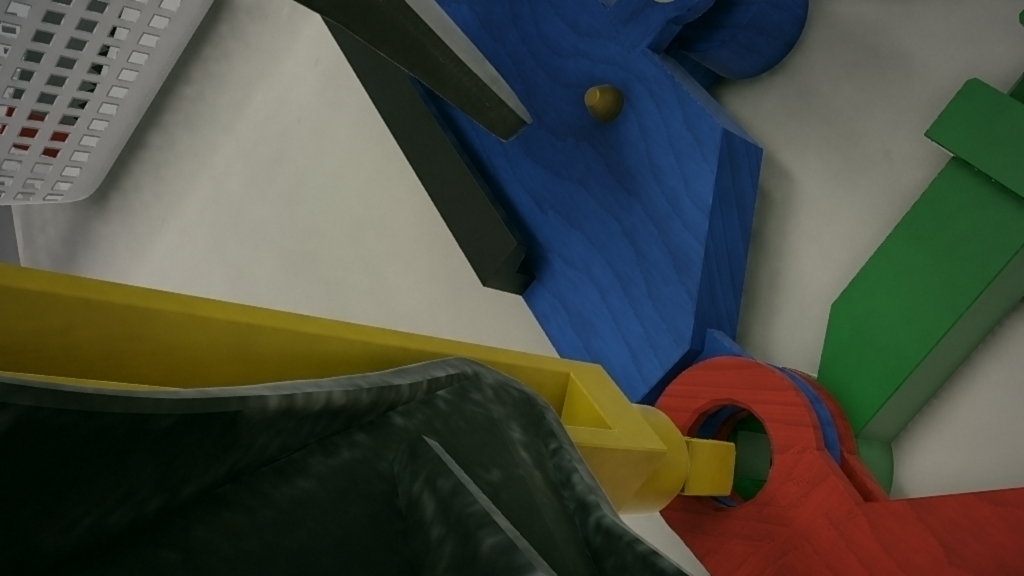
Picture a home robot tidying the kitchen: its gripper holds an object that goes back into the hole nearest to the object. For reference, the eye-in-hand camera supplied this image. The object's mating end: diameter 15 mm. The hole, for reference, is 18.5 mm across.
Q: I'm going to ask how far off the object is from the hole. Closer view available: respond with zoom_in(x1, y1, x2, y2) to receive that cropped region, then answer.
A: zoom_in(490, 256, 810, 576)
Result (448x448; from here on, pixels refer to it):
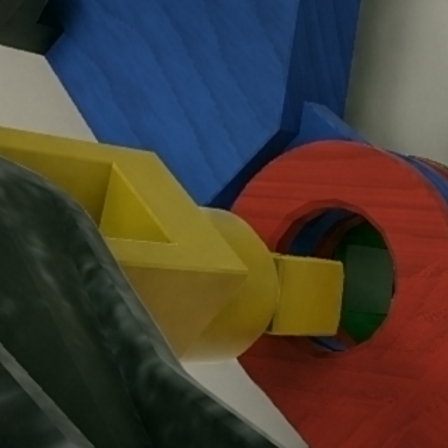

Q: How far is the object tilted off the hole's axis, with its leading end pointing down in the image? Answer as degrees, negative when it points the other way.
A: -1

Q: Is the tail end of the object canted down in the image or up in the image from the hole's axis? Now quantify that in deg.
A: down, 1 degree

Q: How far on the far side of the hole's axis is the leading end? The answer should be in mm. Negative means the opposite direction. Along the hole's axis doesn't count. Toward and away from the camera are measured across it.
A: 1.8

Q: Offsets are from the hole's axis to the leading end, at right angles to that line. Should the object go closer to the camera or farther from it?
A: Closer
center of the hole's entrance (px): (326, 278)
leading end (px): (300, 291)
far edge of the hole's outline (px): (264, 272)
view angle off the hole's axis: 32 degrees
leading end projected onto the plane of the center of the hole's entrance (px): (313, 292)
